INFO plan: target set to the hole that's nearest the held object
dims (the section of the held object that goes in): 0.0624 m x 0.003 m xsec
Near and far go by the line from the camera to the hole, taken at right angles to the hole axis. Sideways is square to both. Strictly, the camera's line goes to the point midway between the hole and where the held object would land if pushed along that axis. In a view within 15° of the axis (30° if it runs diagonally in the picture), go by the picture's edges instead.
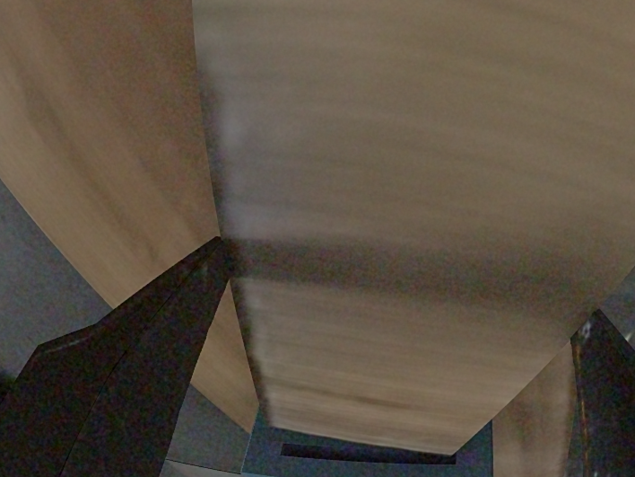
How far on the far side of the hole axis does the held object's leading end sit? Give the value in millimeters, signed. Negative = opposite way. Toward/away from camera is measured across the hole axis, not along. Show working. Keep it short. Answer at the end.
Leading end at x=359, y=439, hole at x=364, y=455
Gap along the axis ≈ 13.7 mm
Pushed straight in, it lands at x=366, y=455
Its miss has a component of 0.7 px nearer to the camera
Scale that way ≈ 2.52 px/mm
Offset = 0.7 / 2.52 = 0.3 mm
Final answer: -0.3

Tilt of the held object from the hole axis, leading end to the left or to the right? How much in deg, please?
13° left

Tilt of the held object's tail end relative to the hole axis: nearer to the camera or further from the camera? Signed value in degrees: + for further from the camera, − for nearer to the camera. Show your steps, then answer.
Leading end at x=359, y=439
50 mm back along its center line: x=385, y=372
If it were straight, that would be at x=318, y=350
The difference has a component of 40.7 px nearer to the camera
At about 3.51 px/mm, that's 40.7 / 3.51 = 11.6 mm
Its tail end leans asin(11.6 / 50) = 13° that way, so its leading end points further from the camera
Final answer: -13

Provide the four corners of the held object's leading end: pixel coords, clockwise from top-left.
x=267, y=417, x=450, y=449, x=449, y=457, x=265, y=426

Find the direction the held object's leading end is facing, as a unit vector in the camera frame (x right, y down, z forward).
[-0.14, 0.57, 0.81]

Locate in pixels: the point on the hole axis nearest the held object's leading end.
x=357, y=439
